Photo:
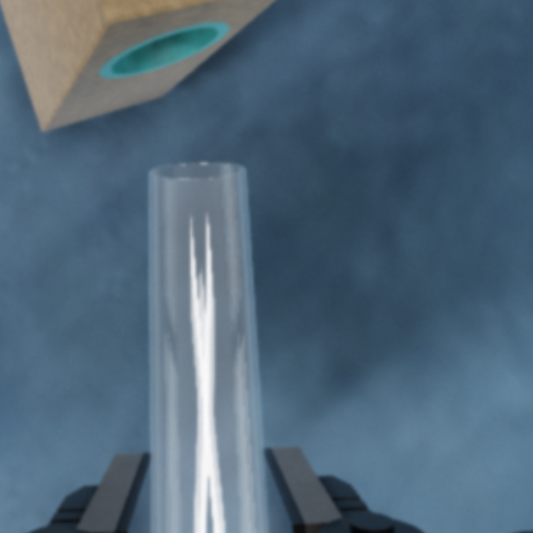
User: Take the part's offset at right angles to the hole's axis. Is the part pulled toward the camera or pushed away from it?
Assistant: pushed
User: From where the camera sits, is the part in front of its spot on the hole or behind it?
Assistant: behind
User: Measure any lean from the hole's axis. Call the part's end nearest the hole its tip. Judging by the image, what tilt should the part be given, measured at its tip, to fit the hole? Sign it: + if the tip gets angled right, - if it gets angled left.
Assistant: -18°
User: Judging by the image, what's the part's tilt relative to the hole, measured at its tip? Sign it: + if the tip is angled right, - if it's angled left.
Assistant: 18°
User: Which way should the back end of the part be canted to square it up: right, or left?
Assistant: It should be canted right.
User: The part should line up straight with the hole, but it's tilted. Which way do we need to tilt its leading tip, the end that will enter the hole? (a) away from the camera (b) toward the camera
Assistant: b
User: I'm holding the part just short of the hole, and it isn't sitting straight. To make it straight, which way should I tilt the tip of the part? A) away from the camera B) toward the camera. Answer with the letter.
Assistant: B
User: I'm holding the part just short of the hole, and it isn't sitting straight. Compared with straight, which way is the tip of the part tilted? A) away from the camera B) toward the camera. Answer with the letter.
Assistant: A
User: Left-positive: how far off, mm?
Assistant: 2 mm
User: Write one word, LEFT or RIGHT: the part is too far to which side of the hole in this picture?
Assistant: LEFT
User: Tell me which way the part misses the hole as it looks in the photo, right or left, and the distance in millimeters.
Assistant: Left, 2 millimeters
